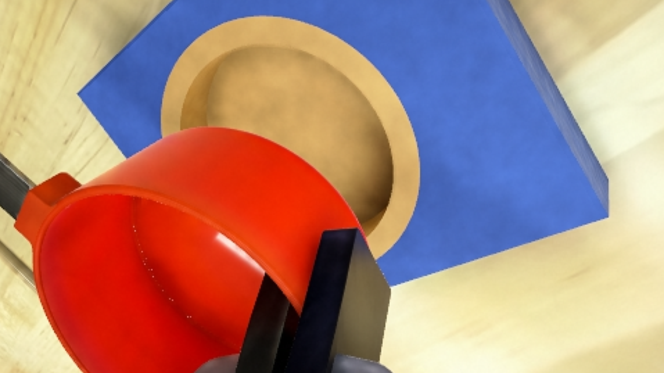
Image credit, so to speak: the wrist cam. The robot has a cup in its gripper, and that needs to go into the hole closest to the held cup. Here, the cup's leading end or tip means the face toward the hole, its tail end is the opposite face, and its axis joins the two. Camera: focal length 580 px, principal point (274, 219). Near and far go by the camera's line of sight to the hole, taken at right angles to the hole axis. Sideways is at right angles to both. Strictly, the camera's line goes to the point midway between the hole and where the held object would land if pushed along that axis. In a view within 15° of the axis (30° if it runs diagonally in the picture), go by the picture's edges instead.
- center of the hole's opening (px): (279, 161)
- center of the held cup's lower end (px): (245, 252)
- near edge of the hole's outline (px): (350, 80)
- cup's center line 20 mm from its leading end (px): (204, 298)
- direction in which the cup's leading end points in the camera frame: [0.43, -0.49, 0.76]
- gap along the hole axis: 41 mm
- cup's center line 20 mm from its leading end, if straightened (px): (204, 299)
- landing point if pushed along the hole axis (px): (307, 179)
